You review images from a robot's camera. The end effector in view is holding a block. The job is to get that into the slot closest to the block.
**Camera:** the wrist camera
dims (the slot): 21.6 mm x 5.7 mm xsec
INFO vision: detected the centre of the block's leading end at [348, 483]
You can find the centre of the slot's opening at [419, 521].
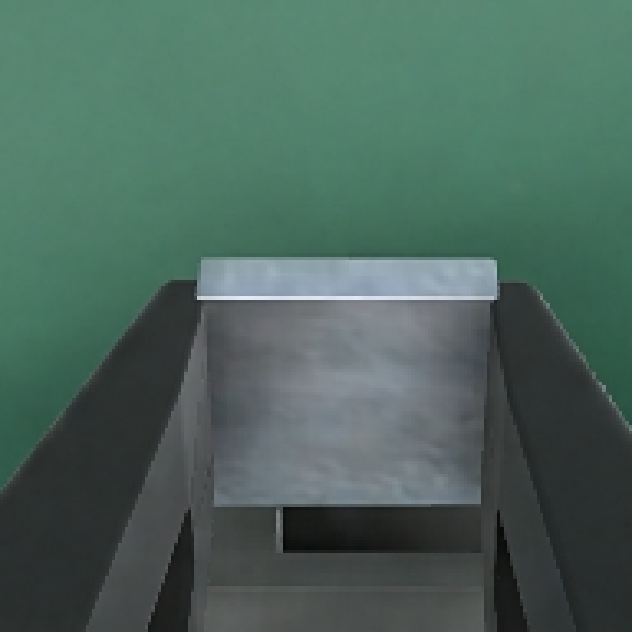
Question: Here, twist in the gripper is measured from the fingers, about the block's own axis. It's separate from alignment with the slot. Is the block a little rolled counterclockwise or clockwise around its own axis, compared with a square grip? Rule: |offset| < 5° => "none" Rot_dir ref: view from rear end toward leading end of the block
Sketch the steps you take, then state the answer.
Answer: Across its leading end, its midline runs from [211, 484] to [485, 483]
Square in the fingers, that would run from [211, 484] to [485, 483]
So it's rolled about 0°
Final answer: none
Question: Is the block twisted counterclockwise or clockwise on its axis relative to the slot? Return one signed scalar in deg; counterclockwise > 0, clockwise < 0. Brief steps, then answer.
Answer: Across its leading end, its midline runs from [211, 484] to [485, 483]
Matched to the slot, that would run from [211, 482] to [485, 485]
So it's rolled about 1° counterclockwise
Final answer: 1
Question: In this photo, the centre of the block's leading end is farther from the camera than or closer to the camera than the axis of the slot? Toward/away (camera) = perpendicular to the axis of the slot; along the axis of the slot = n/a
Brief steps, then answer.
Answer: Leading end at [348, 483], slot at [419, 521]
Gap along the axis ≈ 7.0 mm
Pushed straight in, it lands at [349, 551]
Its miss has a component of 28.9 px closer to the camera
Scale that way ≈ 10.81 px/mm
Offset = 28.9 / 10.81 = 2.7 mm
Final answer: Closer
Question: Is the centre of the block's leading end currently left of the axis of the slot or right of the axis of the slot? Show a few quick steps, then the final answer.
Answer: Leading end at [348, 483], slot at [419, 521]
Gap along the axis ≈ 7.0 mm
Pushed straight in, it lands at [349, 551]
Its miss has a component of 69.9 px left
Scale that way ≈ 13.32 px/mm
Offset = 69.9 / 13.32 = 5.2 mm
Final answer: Left
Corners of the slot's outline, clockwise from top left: [280, 491], [558, 492], [564, 552], [274, 552]
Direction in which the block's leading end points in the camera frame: [-0.03, 0.86, 0.50]
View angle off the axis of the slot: 41°
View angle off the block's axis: 40°
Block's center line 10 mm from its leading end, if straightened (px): [347, 380]
